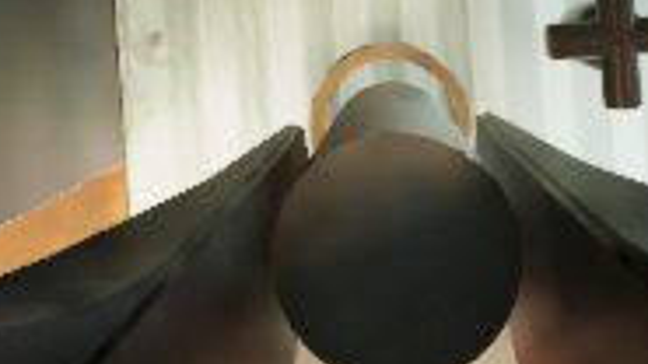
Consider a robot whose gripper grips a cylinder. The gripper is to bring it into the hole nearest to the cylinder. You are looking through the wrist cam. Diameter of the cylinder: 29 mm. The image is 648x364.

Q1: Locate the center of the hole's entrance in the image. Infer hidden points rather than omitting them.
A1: (390, 125)
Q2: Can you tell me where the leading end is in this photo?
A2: (392, 143)
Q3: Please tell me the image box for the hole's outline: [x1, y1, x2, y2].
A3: [325, 59, 455, 190]
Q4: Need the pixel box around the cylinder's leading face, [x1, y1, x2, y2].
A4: [331, 81, 454, 205]
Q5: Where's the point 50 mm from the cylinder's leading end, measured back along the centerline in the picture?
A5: (393, 187)
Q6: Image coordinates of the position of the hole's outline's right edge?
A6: (456, 125)
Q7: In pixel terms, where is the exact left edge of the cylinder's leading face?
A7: (331, 142)
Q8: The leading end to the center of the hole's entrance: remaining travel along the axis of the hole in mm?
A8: Unclear from nearly end-on: probably 0 to 15 mm. A look from the side would settle it.
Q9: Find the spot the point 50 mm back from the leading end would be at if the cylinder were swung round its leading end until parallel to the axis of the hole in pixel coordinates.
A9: (402, 202)
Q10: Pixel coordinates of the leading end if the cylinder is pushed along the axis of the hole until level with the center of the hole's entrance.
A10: (391, 135)
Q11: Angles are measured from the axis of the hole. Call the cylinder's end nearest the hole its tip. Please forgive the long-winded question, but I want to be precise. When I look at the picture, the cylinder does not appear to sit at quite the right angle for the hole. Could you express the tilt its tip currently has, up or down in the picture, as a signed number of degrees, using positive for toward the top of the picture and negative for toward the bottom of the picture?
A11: -3°
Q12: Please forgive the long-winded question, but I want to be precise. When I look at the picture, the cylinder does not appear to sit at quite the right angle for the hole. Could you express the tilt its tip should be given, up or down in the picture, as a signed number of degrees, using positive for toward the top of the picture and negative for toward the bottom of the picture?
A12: +3°
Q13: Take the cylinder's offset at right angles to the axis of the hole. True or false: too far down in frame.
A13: True
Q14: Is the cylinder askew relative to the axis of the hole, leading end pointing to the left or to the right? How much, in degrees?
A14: Right, 2 degrees
